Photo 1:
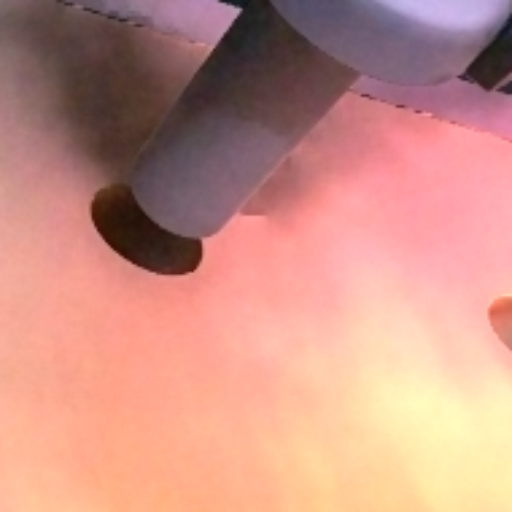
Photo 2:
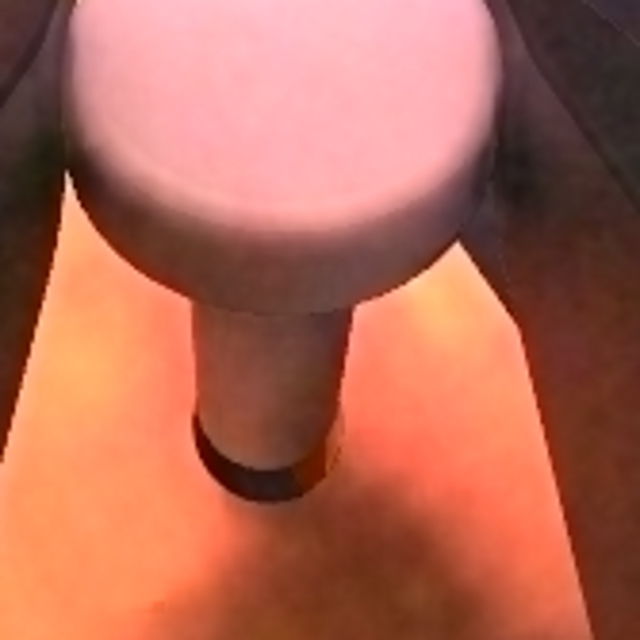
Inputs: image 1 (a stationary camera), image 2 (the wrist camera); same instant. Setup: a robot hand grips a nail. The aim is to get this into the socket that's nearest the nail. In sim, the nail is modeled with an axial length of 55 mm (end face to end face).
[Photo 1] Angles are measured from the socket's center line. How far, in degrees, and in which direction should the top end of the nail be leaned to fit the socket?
4° to the left
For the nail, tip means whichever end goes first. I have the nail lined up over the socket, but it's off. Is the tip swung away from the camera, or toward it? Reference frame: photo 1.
Away from the camera.
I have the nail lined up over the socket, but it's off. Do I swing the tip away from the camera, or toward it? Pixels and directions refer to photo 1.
Toward the camera.
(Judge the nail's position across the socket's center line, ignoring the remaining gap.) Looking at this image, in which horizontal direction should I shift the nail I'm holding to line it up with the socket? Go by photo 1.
To the left.
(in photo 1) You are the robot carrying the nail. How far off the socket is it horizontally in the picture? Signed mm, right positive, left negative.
+0.8 mm
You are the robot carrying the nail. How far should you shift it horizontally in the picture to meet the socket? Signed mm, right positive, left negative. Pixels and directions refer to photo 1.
-0.8 mm
